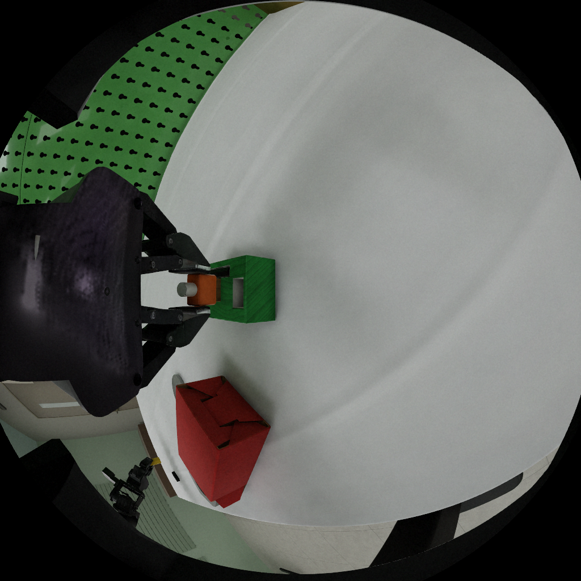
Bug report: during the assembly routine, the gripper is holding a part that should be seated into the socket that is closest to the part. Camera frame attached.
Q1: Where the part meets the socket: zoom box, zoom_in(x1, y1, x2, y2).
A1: zoom_in(140, 230, 260, 350)
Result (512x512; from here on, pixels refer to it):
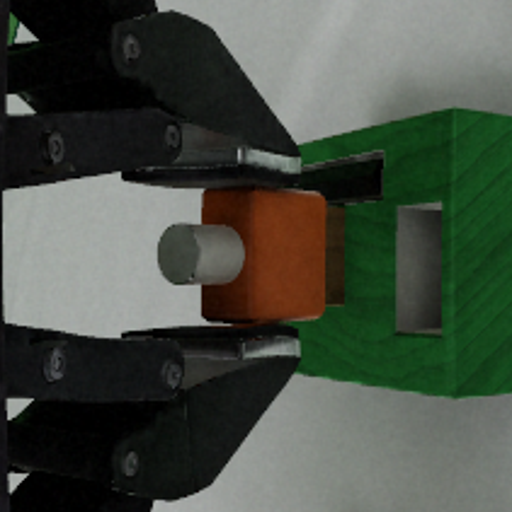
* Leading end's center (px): (301, 255)
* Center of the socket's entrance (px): (415, 268)
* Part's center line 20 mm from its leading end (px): (237, 254)
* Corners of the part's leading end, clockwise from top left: (275, 196), (330, 195), (328, 316), (274, 313)
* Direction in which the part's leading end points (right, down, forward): [0.24, 0.00, 0.97]
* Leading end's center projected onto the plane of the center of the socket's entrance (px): (393, 257)

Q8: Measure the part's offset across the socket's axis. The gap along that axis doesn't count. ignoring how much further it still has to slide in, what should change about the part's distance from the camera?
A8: make it closer

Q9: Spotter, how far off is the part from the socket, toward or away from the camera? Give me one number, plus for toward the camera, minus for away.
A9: -8.0 mm

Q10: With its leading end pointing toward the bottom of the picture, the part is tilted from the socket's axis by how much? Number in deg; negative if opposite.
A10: -1

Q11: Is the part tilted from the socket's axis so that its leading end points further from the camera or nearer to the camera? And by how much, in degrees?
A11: 27 deg further

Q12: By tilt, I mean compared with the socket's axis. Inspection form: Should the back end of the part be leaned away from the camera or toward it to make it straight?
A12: The back end should be leaned 27° away from the camera.
